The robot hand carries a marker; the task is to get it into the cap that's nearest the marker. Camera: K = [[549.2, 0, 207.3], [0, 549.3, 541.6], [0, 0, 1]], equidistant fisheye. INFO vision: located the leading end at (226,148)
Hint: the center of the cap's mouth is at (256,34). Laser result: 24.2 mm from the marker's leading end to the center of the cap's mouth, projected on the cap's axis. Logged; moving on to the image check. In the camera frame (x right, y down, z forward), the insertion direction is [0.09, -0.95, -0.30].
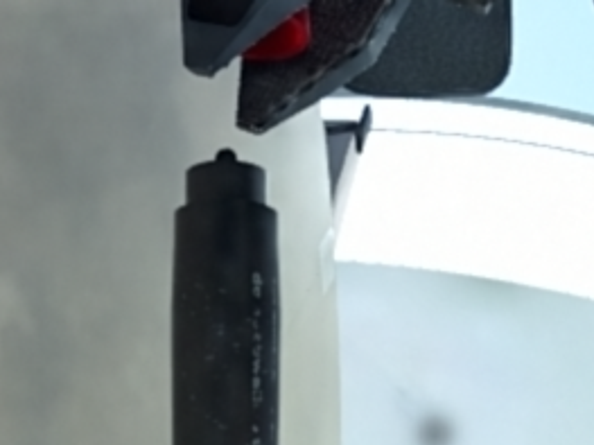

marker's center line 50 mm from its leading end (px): (225,426)
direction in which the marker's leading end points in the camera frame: [0.00, -0.96, -0.29]
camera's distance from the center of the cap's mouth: 11.2 cm
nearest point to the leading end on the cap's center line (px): (246,142)
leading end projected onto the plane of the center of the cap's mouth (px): (237,42)
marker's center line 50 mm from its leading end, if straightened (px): (199,424)

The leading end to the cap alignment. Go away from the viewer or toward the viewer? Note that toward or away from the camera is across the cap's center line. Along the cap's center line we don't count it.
toward

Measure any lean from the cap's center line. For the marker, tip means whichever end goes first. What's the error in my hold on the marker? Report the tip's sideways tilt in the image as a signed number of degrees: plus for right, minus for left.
-5°

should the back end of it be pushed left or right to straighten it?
left
